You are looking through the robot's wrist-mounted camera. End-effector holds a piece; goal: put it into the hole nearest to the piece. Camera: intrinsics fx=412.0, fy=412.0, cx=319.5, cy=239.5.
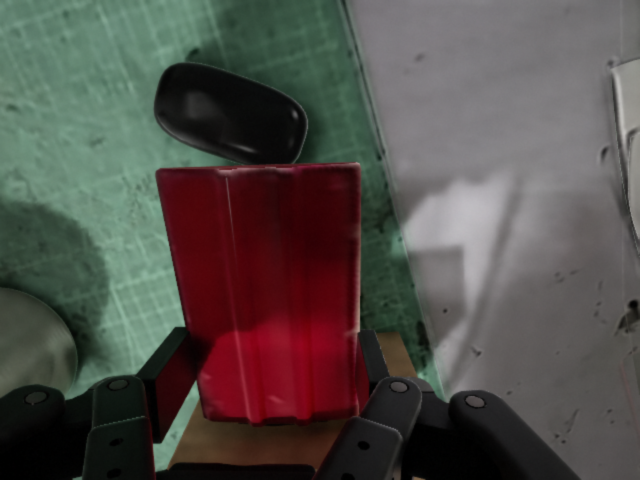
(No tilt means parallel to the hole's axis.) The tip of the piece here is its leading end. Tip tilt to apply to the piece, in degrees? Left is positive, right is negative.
-2°

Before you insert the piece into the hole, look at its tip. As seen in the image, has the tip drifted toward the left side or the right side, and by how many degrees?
The left side, 2 degrees

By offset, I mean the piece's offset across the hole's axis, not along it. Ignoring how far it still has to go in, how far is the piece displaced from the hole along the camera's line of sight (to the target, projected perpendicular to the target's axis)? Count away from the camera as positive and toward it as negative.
-6.1 mm

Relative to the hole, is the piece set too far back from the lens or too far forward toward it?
Too far forward toward the lens, 6.1 mm.

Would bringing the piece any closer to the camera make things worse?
Yes

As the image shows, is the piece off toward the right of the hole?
No

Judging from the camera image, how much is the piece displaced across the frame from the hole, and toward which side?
8.0 mm toward the left

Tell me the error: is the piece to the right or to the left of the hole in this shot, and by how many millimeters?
To the left, 8.0 millimeters

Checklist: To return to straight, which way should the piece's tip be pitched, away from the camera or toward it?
The tip should be pitched 12° toward the camera.

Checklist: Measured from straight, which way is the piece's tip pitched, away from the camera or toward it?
The tip is pitched 12° away from the camera.

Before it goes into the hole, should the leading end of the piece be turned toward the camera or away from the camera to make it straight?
toward
